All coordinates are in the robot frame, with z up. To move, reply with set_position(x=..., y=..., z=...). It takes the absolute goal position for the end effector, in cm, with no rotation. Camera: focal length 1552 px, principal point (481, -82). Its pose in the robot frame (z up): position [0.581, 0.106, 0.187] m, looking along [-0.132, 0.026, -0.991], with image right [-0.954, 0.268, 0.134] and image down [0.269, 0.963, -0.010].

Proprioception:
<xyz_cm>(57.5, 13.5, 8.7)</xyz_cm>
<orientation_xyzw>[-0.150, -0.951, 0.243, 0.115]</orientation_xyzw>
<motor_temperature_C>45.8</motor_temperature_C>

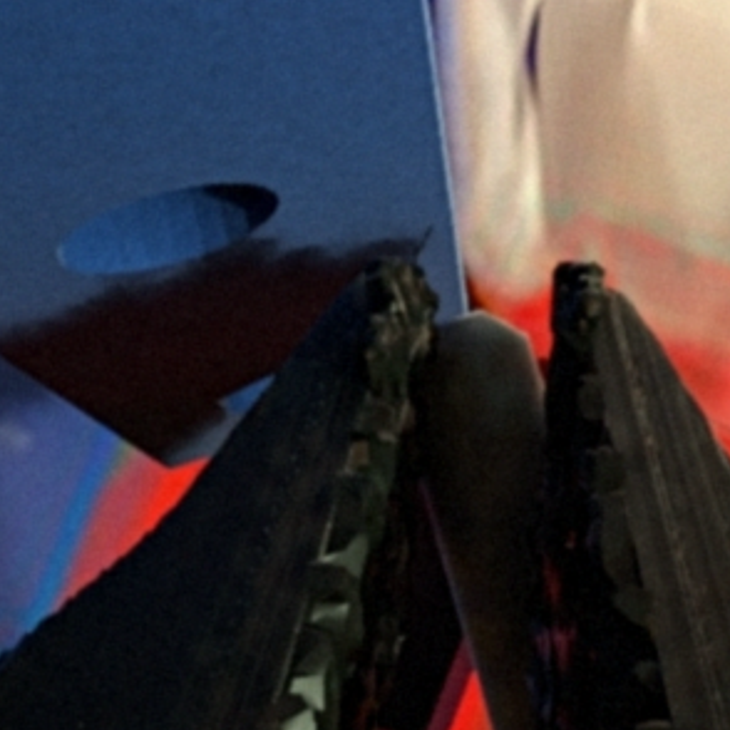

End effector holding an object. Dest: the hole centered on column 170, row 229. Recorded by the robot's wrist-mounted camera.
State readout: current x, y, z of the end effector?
(57.5, 13.5, 8.7)
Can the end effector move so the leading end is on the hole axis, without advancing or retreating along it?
set_position(x=59.0, y=12.7, z=10.2)
